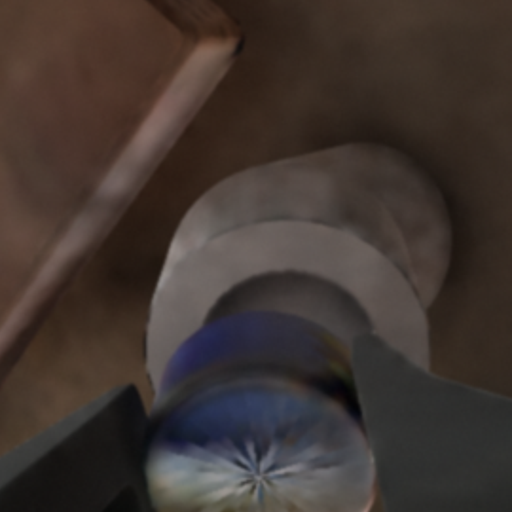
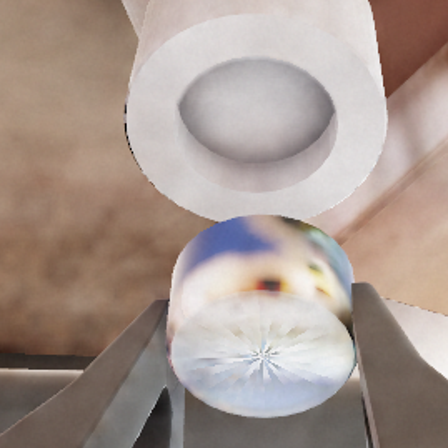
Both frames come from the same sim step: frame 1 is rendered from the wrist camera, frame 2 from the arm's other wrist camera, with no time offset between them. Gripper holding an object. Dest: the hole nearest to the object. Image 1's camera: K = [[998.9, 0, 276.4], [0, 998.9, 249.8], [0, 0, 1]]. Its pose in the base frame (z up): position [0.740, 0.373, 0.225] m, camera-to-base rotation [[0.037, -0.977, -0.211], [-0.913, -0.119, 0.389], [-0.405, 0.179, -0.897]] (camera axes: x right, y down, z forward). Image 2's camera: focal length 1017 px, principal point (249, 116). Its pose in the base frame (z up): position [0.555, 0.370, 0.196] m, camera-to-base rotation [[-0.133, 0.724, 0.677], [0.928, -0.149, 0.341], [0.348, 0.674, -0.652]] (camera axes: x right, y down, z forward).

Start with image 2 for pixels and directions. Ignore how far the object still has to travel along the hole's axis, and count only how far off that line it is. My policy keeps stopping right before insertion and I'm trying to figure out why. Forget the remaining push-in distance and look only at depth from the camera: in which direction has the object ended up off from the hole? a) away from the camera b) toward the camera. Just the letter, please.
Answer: a
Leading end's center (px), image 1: (264, 410)
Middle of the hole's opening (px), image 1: (287, 354)
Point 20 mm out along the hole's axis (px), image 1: (286, 412)
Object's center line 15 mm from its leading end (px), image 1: (260, 470)
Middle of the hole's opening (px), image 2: (255, 127)
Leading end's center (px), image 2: (263, 284)
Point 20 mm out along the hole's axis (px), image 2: (252, 194)
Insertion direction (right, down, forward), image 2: [0.03, -0.56, 0.83]
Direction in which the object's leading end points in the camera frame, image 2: [0.02, -0.56, 0.83]
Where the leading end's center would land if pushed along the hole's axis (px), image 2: (266, 163)
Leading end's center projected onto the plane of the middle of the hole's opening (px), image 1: (269, 311)
